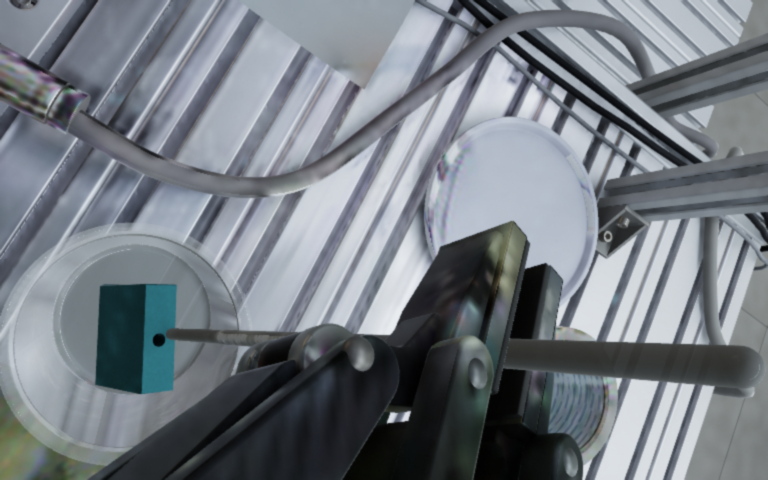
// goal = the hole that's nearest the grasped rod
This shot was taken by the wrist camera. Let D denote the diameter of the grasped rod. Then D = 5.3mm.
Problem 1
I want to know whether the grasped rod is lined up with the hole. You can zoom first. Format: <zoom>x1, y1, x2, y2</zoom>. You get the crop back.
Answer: <zoom>140, 290, 240, 390</zoom>
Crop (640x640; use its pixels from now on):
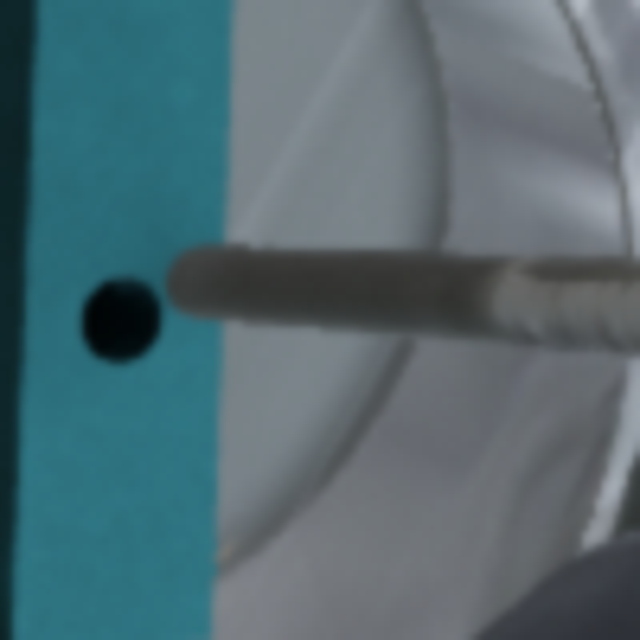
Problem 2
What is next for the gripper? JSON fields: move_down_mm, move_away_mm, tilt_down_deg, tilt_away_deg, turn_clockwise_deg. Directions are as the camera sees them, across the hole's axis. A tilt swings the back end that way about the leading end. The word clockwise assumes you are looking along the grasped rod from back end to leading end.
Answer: {"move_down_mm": 3.1, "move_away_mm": -4.5, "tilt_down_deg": 0, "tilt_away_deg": 13, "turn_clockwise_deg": 0}
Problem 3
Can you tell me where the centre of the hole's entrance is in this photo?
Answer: (121, 320)
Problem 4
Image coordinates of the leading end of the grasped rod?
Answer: (193, 281)
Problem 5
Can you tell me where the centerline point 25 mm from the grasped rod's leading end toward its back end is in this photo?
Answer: (300, 287)
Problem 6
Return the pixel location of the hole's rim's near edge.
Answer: (80, 317)
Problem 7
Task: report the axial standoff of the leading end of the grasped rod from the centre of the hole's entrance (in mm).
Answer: 1.3
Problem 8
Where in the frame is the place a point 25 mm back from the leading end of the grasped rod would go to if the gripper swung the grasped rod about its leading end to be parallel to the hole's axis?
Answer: (378, 292)
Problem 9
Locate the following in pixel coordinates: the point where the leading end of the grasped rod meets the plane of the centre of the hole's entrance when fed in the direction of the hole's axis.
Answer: (184, 280)
